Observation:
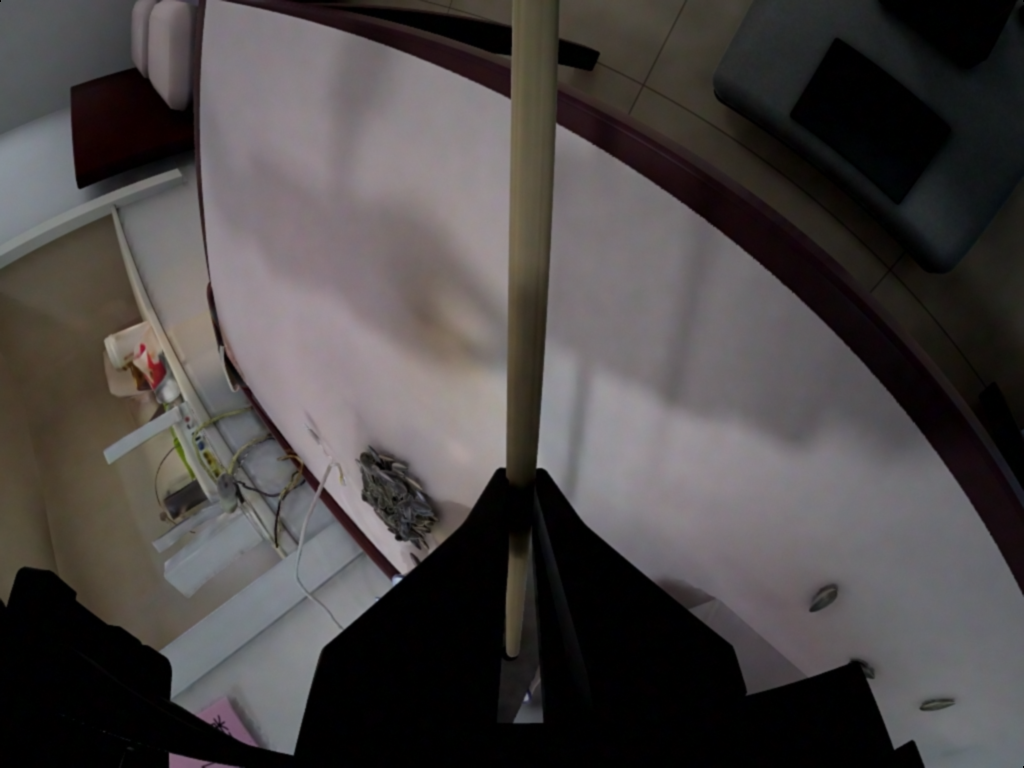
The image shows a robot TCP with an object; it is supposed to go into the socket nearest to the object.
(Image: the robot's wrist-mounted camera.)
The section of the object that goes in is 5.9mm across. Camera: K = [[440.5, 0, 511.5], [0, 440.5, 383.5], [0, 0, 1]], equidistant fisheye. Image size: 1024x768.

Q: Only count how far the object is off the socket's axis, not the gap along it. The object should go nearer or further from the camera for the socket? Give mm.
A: Further, 3 mm.
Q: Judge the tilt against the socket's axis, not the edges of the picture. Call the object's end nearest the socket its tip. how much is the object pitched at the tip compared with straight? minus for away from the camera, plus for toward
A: +4°
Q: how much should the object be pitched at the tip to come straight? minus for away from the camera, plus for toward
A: -4°
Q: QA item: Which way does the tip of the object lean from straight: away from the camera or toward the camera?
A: The tip leans 4° toward the camera.
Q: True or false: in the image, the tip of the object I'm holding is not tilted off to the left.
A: True
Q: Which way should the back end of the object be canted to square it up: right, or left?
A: It should be canted right.
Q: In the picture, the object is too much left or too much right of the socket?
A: Too much right
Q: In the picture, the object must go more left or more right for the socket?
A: More left
